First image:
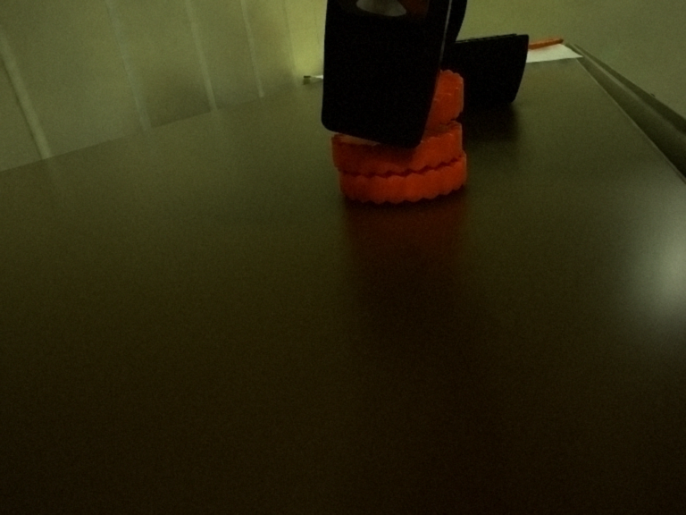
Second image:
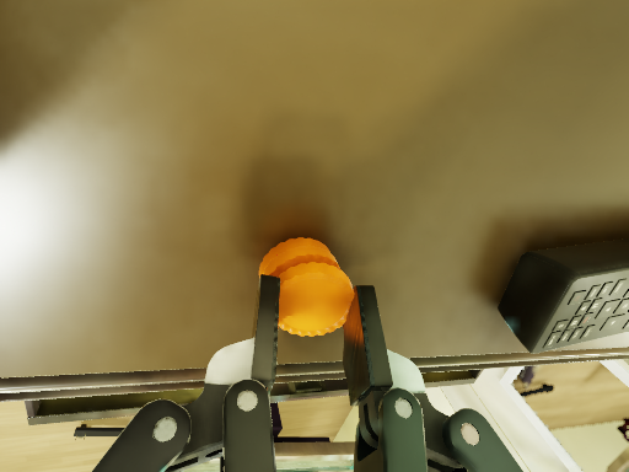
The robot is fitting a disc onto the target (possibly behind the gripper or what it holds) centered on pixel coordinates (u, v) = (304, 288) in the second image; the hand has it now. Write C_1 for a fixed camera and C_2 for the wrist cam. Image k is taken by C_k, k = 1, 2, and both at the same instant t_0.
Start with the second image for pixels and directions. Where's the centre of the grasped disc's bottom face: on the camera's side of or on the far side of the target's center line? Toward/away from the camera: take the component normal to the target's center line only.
far side
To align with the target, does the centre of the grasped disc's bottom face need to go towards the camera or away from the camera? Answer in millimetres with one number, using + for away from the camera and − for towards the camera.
-1.1
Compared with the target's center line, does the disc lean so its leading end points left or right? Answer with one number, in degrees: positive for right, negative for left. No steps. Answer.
+10
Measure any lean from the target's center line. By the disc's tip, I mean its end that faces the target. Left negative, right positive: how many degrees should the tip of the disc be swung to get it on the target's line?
-10°
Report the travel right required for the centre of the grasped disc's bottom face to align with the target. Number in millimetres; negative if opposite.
-1.5
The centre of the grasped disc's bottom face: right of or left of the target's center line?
right
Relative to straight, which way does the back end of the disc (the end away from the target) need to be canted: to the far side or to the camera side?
Far side
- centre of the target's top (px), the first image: (394, 130)
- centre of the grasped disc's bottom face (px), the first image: (396, 113)
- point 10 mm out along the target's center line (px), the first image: (391, 87)
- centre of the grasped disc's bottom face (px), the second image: (311, 294)
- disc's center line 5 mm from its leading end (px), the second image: (312, 303)
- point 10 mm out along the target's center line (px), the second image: (311, 305)
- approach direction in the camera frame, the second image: [-0.26, -0.53, 0.81]
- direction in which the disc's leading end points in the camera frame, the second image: [-0.09, -0.54, 0.84]
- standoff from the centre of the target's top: 3.6 mm
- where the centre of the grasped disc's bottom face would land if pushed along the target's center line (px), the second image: (309, 288)
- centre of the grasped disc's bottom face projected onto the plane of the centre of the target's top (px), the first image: (397, 128)
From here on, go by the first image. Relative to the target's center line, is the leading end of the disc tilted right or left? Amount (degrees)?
right, 1°
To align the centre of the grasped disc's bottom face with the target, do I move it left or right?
left
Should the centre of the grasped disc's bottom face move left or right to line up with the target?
left
